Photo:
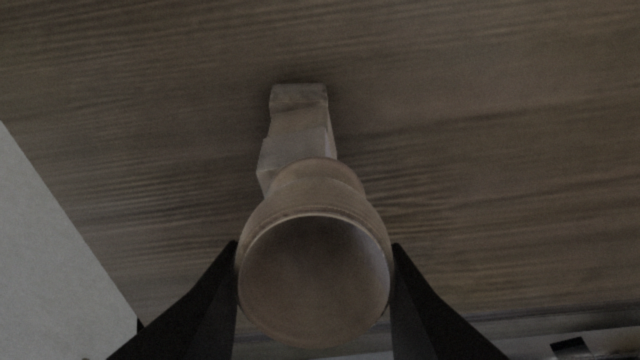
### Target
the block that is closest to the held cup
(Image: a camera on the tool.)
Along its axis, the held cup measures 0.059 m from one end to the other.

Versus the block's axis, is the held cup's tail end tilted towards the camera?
Yes

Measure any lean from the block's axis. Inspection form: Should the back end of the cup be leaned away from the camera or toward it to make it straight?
The back end should be leaned 14° away from the camera.

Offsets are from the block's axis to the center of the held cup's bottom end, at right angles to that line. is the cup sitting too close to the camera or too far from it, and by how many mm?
too close to the camera, 1.0 mm

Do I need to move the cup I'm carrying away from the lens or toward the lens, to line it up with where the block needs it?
I need to move it away from the lens.

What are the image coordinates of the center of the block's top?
(298, 195)

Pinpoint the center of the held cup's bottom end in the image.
(314, 203)

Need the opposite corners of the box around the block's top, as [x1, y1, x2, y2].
[254, 159, 339, 227]

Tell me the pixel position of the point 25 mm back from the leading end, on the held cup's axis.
(314, 232)

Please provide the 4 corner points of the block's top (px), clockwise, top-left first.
(254, 171), (325, 159), (339, 217), (273, 227)

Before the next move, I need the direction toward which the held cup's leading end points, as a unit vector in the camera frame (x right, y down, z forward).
[0.00, -0.35, 0.94]

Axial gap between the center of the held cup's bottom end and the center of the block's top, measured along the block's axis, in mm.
6.4 mm

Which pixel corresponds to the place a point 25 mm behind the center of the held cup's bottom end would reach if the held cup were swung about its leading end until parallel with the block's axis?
(313, 246)

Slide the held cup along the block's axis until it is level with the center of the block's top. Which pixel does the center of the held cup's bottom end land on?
(315, 194)

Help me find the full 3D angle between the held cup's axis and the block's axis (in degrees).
14
